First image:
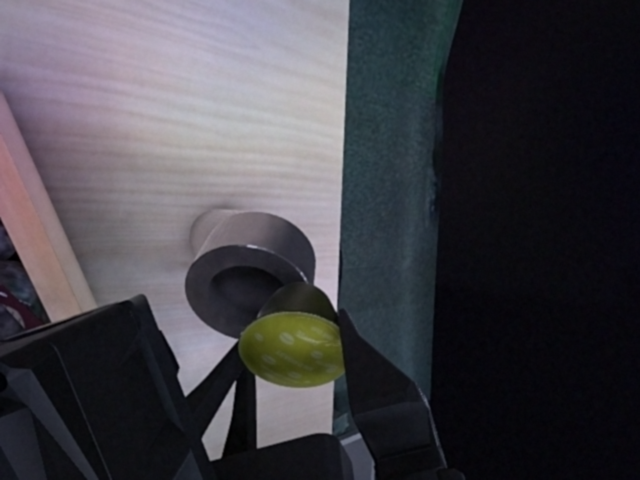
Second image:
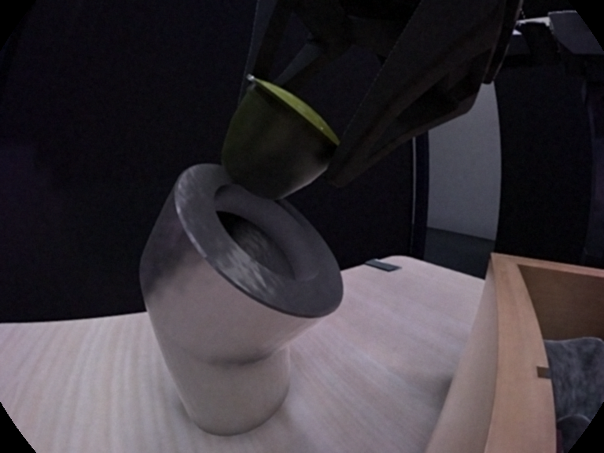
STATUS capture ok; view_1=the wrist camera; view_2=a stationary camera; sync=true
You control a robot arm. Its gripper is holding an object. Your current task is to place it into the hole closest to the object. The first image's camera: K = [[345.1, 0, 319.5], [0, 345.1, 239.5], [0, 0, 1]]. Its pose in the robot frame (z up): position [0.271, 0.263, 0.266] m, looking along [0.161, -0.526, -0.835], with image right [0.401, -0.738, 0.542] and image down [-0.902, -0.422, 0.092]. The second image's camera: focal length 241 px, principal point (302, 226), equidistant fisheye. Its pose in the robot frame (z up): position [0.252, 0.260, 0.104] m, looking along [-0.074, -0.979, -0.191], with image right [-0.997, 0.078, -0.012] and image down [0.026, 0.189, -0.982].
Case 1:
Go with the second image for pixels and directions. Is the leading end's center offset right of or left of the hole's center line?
Left
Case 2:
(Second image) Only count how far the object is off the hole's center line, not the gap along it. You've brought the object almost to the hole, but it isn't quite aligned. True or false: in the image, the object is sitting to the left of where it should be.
True
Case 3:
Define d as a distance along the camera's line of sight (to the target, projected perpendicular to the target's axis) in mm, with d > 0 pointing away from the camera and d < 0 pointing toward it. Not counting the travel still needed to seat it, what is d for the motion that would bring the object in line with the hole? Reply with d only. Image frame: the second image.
-23.0
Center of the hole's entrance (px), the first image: (248, 298)
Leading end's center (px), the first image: (301, 301)
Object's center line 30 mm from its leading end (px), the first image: (296, 345)
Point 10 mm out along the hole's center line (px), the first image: (244, 311)
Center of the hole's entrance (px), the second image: (271, 227)
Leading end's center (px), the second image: (248, 179)
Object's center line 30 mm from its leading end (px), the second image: (293, 124)
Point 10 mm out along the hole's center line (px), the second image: (289, 206)
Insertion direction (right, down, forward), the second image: [-0.64, 0.69, 0.34]
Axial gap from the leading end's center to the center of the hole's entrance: 0.03 cm
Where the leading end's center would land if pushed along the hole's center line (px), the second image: (247, 180)
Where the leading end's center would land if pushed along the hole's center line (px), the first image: (301, 300)
